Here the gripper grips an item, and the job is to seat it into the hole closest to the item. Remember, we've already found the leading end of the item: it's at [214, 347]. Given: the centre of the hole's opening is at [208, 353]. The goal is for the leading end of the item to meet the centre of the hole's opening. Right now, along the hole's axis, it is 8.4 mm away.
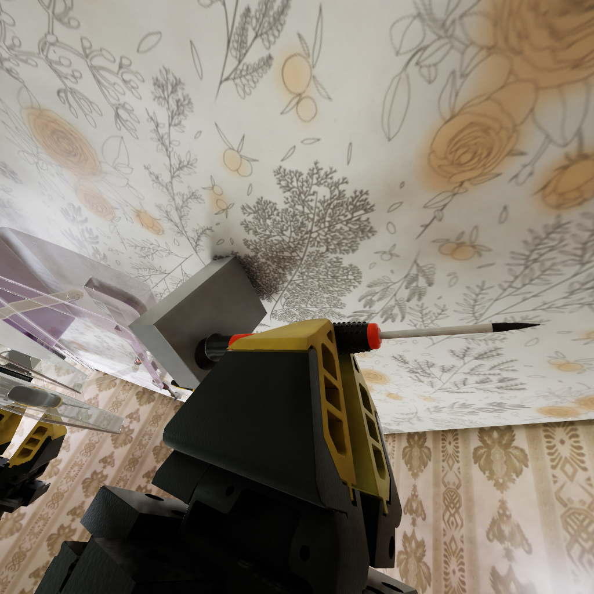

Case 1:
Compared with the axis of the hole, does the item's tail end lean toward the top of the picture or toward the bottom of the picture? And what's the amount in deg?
4° up

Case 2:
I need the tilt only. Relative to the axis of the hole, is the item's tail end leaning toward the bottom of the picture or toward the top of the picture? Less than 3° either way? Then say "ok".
up

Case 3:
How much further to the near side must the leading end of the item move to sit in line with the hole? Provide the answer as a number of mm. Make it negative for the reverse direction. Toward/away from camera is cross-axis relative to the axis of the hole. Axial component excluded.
-3.1

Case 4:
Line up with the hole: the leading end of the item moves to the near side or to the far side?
far side

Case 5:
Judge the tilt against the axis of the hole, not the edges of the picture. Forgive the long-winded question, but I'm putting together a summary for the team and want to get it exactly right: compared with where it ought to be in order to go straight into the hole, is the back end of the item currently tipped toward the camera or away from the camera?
Away

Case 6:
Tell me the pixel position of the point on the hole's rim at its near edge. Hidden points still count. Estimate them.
[194, 353]

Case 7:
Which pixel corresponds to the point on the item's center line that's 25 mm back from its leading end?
[247, 344]

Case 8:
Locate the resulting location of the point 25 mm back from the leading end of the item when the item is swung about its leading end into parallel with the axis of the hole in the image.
[245, 348]

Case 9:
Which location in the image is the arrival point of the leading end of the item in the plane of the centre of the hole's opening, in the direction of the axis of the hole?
[205, 346]

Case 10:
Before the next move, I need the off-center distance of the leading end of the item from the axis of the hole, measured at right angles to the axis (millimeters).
4.9
